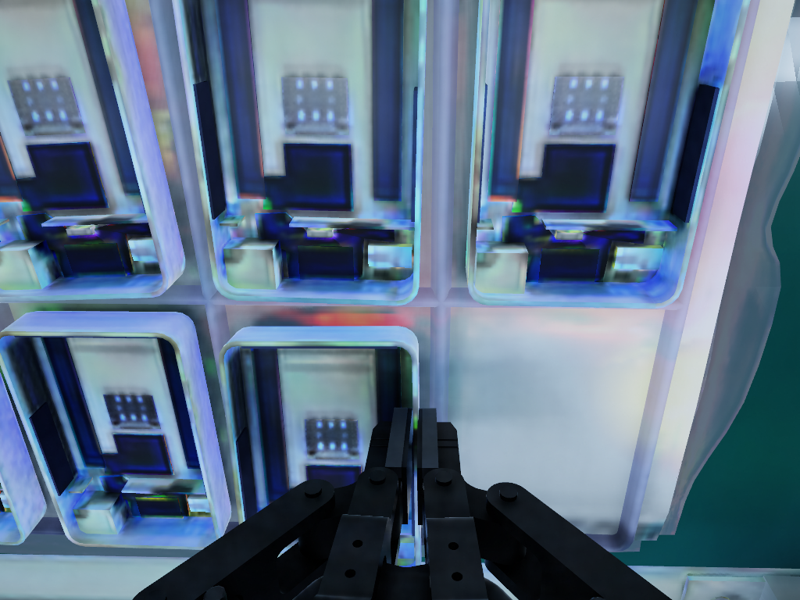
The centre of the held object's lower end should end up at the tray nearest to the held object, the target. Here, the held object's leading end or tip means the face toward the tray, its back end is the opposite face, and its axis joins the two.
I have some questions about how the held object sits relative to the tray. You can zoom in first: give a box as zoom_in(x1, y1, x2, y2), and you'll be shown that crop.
zoom_in(140, 210, 530, 600)
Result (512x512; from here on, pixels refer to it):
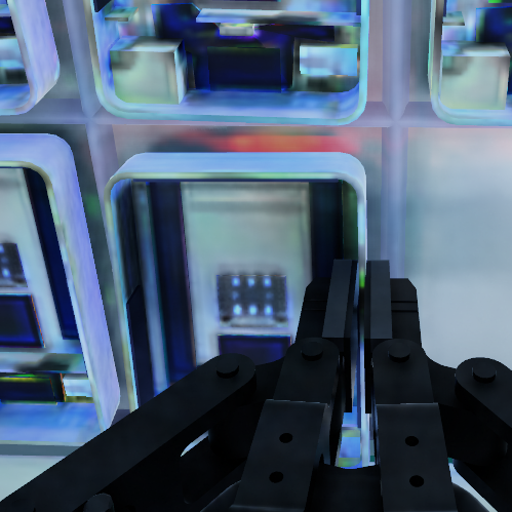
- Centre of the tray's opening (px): [255, 297]
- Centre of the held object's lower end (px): [254, 317]
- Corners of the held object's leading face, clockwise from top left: [127, 150], [363, 150], [367, 464], [161, 460]
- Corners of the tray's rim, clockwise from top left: [95, 123], [391, 126], [385, 437], [149, 430]
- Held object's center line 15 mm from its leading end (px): [245, 346]
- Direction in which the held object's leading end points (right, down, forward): [0.06, -0.29, 0.95]
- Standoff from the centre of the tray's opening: 8.6 mm
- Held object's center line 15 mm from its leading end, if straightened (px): [246, 353]
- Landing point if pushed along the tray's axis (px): [258, 298]
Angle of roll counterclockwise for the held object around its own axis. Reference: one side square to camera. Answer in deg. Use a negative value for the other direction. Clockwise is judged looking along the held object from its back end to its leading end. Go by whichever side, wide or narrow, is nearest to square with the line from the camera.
18
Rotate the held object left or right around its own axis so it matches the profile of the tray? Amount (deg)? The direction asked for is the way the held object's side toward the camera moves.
Right, 1 deg
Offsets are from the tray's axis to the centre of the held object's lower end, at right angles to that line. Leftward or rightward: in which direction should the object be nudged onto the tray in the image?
Leftward
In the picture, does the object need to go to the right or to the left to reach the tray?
It needs to go to the left.
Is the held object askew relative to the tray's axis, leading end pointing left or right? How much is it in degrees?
Right, 2 deg
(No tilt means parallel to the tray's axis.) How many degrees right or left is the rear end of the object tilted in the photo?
2° left.
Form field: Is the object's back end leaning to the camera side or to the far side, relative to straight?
The back end leans 9° to the camera side.
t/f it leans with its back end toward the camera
true
